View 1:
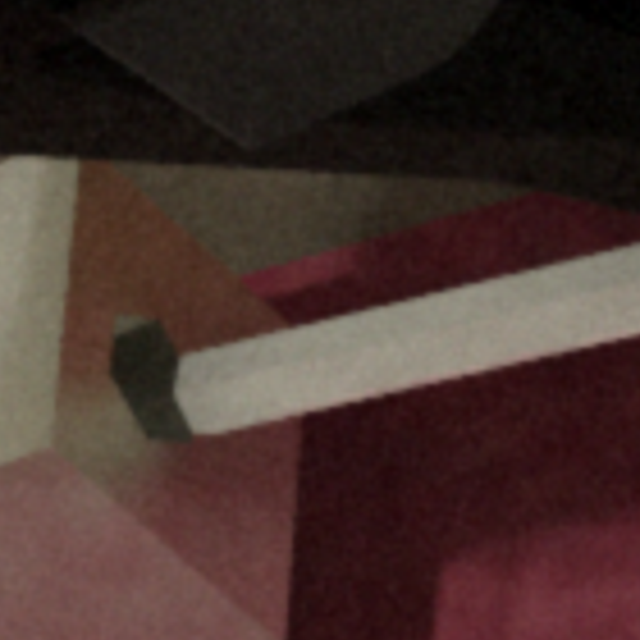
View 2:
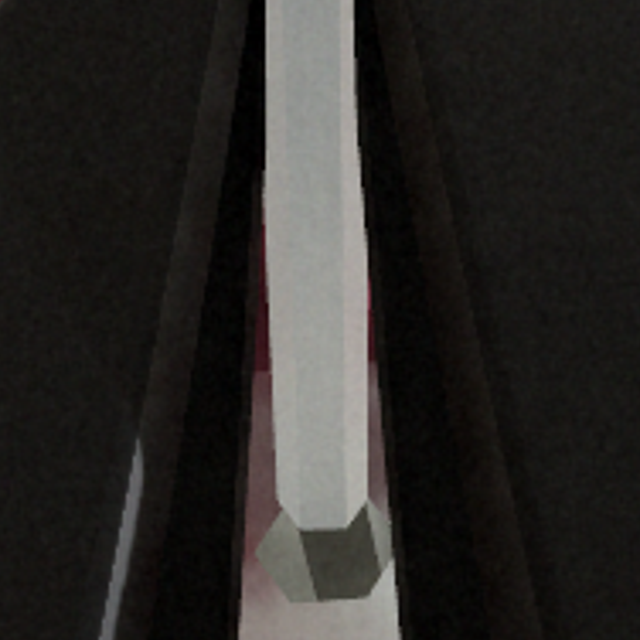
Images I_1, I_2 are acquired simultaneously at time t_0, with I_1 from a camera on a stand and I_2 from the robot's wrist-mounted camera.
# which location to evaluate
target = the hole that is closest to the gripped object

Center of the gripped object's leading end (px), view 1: [199, 394]
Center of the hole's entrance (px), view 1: [153, 379]
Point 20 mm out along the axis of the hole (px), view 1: [393, 291]
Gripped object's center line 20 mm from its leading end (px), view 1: [438, 337]
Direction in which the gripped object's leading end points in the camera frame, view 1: [-0.79, 0.20, 0.57]
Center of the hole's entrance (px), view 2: [328, 547]
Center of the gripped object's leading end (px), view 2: [322, 499]
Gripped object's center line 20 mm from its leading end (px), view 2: [318, 323]
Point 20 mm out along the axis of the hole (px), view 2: [287, 380]
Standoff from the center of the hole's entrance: 1.7 mm
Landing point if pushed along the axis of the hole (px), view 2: [325, 512]
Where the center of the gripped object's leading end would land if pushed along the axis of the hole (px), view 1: [179, 401]
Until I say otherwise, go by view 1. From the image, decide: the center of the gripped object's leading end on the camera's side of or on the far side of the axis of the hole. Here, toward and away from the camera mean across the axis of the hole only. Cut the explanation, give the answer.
Far side
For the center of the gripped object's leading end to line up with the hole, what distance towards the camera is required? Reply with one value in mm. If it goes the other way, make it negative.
+2.4
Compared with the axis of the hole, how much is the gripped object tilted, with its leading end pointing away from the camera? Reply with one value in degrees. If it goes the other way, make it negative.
+4
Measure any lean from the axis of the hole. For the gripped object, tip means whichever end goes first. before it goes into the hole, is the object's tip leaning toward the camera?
no
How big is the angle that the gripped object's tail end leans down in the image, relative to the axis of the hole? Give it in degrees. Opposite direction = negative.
+5
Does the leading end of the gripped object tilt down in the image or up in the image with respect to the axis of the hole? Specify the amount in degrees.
5° up
